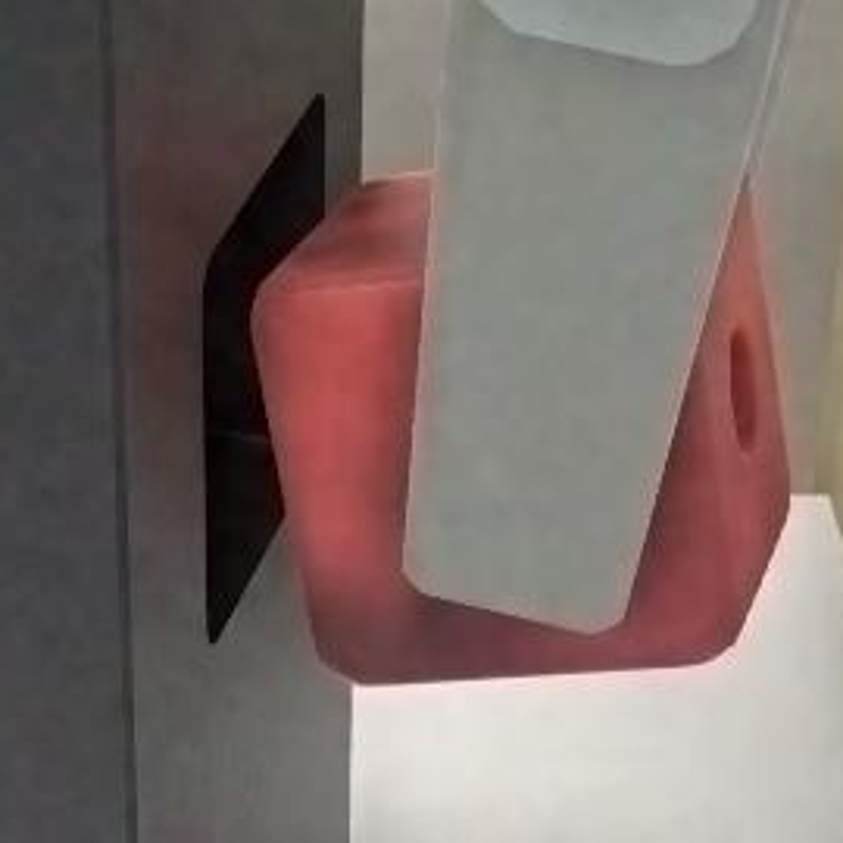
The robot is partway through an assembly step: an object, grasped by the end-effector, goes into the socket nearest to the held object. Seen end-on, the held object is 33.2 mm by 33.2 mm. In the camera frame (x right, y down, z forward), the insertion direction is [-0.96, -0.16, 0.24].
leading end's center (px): (331, 429)
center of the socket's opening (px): (267, 366)
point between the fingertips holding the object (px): (557, 482)
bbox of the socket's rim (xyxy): [201, 79, 325, 660]
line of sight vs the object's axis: 71.9°
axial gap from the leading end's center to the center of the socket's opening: 5.5 mm
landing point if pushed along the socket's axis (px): (264, 420)

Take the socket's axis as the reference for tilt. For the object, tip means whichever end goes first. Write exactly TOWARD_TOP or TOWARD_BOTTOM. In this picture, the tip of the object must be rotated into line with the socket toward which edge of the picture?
TOWARD_TOP

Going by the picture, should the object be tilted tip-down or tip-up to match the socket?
tip-up

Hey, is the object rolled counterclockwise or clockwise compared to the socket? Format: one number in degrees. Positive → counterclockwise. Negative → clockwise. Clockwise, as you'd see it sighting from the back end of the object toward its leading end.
-9.7

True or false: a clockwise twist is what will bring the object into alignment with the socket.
False

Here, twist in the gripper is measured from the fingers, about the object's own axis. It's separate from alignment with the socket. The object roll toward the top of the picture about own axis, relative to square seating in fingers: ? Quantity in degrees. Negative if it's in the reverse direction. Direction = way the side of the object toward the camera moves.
8.2

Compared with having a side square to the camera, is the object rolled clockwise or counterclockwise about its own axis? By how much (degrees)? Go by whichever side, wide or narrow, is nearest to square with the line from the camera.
counterclockwise, 17.6°

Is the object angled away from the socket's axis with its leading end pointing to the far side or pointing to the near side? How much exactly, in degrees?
far side, 5.6°

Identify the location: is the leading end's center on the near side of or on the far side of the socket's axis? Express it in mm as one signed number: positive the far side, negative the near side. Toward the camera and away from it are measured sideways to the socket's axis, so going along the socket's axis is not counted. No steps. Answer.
1.6

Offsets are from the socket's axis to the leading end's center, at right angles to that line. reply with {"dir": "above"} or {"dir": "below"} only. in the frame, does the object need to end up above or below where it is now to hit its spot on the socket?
{"dir": "above"}

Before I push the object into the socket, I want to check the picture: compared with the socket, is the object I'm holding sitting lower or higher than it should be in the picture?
lower
